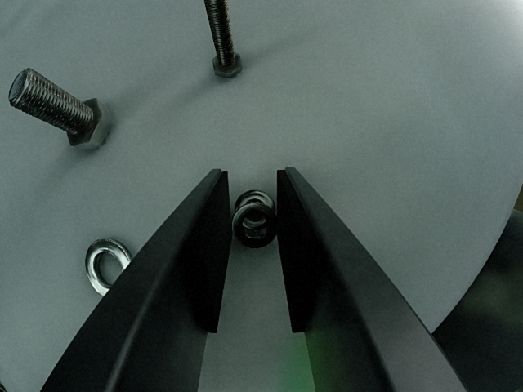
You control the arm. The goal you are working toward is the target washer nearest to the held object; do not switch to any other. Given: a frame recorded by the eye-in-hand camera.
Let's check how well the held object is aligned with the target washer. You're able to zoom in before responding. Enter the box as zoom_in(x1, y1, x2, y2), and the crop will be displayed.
zoom_in(200, 150, 330, 280)
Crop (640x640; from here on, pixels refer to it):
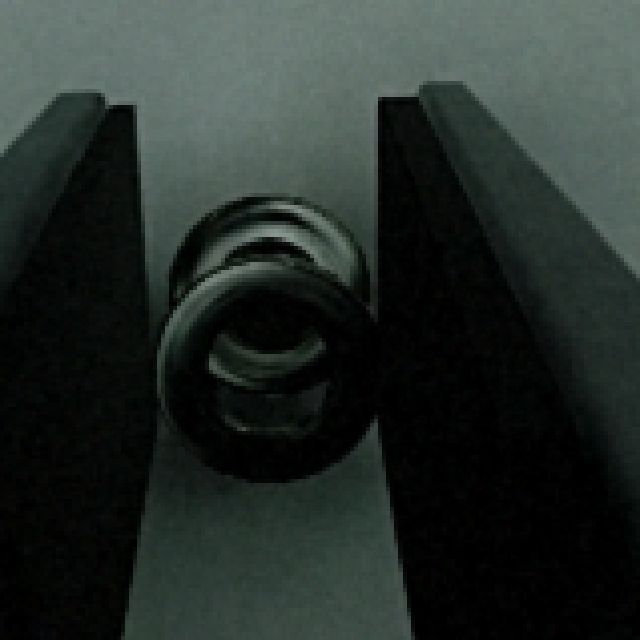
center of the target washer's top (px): (270, 295)
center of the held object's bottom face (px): (269, 368)
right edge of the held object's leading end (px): (384, 367)
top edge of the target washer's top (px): (270, 193)
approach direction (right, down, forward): [-0.02, 0.07, 1.00]
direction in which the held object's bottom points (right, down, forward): [-0.02, -0.09, 1.00]
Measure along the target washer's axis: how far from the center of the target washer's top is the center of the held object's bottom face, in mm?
Unclear from nearly end-on: roughly 6 to 18 mm. A look from the side would help.
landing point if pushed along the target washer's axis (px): (269, 360)
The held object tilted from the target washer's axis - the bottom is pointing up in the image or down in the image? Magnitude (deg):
Unclear from this view: probably between 28° up and 17° down. I'd look again from closer, or from another side.
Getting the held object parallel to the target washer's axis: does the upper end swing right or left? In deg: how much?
Unclear from this view: probably between 10° left and 35° right. I'd look again from closer, or from another side.
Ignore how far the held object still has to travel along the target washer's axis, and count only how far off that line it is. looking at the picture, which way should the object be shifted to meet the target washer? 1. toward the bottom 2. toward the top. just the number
2
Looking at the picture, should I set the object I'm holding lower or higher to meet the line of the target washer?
higher
